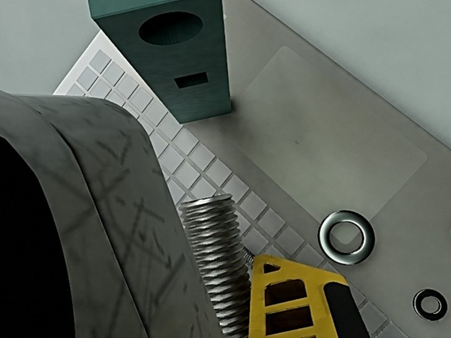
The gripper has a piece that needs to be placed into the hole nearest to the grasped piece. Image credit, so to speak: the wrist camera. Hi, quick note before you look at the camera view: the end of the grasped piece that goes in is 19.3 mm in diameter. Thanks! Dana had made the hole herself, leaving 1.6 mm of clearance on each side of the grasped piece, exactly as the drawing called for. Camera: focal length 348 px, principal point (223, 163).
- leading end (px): (205, 198)
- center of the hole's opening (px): (171, 29)
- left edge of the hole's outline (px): (139, 35)
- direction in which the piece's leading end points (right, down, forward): [-0.19, -0.98, 0.08]
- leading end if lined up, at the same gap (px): (205, 197)
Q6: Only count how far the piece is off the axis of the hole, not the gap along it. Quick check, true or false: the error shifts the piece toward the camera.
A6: False
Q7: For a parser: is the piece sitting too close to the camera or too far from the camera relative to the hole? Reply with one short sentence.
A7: It is too far from the camera.
